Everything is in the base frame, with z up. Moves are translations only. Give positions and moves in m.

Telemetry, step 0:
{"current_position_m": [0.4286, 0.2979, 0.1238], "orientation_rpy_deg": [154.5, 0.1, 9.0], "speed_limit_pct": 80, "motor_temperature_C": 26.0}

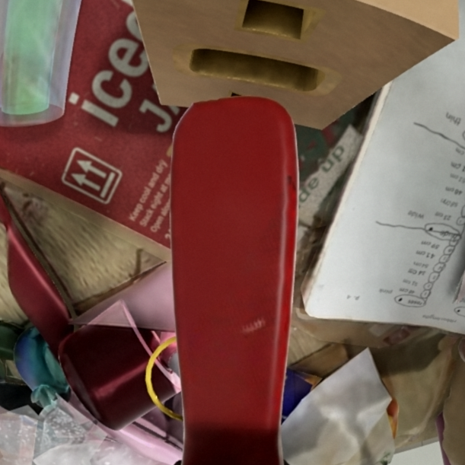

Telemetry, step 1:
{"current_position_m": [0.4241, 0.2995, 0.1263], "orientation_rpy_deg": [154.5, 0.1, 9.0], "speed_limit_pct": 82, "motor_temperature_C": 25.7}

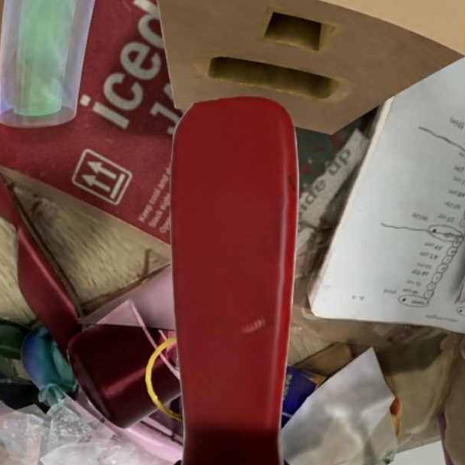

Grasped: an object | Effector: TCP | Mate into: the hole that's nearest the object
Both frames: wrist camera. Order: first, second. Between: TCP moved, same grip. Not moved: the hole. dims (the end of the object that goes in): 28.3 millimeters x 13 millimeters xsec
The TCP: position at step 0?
[0.4286, 0.2979, 0.1238]
